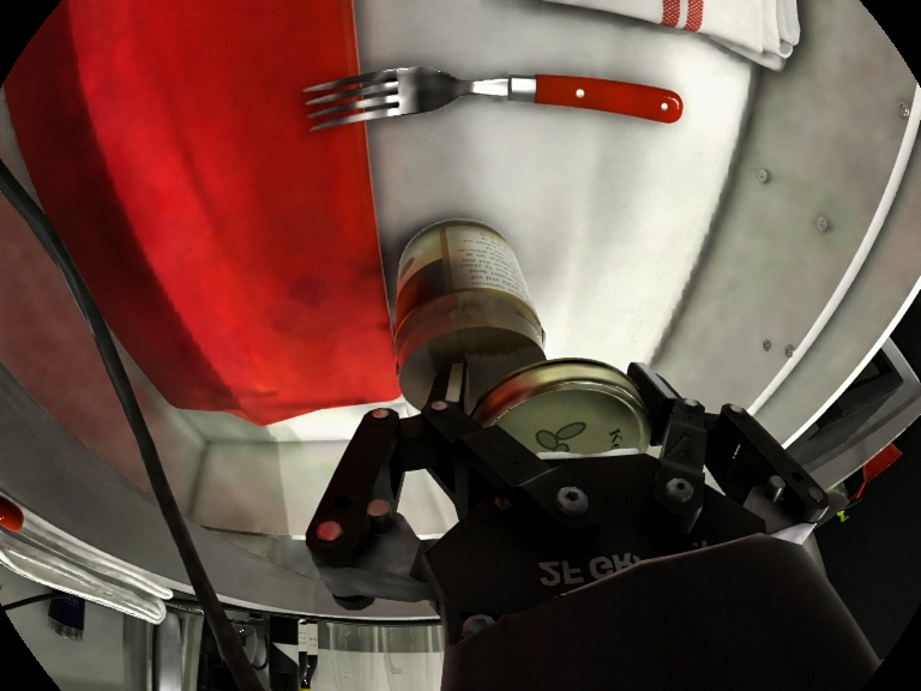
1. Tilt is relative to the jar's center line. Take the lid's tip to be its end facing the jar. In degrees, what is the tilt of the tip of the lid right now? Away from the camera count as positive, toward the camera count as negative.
+19°

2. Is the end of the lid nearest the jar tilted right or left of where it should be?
right

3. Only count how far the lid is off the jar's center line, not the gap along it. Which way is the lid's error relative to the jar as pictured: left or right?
Right

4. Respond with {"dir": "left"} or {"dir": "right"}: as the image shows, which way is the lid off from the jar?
{"dir": "right"}
